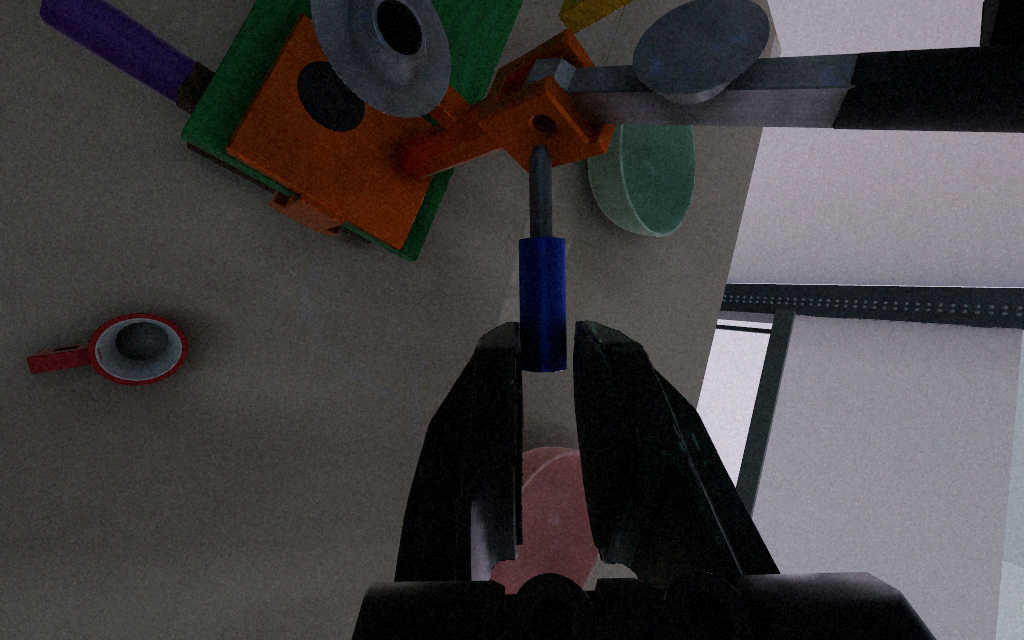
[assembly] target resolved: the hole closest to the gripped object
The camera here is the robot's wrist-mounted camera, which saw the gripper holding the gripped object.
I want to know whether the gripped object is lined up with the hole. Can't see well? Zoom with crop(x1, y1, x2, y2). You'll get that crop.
crop(430, 80, 600, 250)
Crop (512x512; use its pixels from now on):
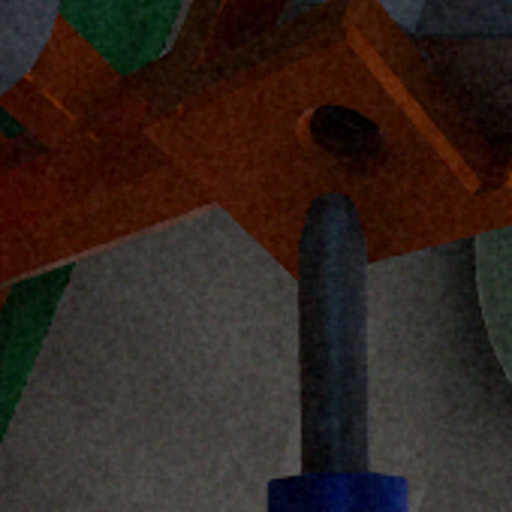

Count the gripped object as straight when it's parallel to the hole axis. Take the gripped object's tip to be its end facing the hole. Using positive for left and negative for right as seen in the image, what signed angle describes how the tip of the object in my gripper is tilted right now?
22°

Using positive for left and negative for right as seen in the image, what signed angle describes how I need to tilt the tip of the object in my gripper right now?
-22°

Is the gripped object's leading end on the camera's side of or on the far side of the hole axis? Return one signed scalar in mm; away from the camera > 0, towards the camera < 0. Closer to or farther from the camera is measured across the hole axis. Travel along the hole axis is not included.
+4

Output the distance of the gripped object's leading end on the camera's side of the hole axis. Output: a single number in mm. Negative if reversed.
-4

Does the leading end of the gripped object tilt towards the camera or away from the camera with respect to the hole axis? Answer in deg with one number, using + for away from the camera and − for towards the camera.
-10

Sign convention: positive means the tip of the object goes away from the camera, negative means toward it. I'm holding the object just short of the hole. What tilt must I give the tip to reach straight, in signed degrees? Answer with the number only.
10
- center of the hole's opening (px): (342, 140)
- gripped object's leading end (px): (331, 199)
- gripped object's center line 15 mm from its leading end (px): (333, 374)
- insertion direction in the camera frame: [0.34, -0.93, 0.17]
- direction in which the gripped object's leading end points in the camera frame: [-0.02, -1.00, -0.04]
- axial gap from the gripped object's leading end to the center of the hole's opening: 3 mm
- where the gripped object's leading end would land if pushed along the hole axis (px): (342, 170)
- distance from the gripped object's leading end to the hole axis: 4 mm
